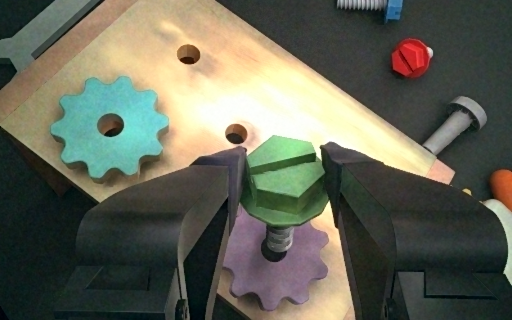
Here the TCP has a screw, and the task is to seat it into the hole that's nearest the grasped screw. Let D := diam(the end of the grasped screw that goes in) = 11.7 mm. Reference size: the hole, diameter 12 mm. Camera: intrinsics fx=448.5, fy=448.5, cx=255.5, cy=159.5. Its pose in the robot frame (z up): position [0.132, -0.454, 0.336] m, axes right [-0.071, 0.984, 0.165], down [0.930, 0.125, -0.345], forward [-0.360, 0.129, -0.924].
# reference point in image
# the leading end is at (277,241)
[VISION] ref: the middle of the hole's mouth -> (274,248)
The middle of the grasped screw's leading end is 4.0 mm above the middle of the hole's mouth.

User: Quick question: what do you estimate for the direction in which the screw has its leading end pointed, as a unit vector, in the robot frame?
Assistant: [0.27, 0.18, -0.94]
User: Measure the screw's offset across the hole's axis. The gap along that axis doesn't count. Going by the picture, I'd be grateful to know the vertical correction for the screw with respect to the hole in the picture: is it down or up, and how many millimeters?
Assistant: Down, 2.3 mm
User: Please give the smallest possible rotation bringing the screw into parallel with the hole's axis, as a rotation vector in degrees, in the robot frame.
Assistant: [-11, 16, 0]
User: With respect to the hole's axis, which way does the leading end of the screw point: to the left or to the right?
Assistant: right
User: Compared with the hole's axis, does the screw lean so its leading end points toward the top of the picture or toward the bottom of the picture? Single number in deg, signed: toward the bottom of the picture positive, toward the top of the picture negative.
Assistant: 17
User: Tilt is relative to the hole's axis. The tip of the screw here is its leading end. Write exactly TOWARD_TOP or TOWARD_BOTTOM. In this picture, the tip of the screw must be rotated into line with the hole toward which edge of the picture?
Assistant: TOWARD_TOP
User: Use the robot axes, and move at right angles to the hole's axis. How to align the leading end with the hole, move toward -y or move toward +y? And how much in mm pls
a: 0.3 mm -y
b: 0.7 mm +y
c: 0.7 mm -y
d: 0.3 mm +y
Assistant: c
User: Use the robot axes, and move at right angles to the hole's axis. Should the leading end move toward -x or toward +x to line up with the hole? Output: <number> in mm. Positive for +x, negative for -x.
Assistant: 2.4
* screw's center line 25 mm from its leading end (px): (280,213)
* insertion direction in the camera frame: [-0.16, 0.34, 0.92]
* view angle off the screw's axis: 27°
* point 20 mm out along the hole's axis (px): (284,240)
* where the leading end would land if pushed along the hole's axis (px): (276,243)
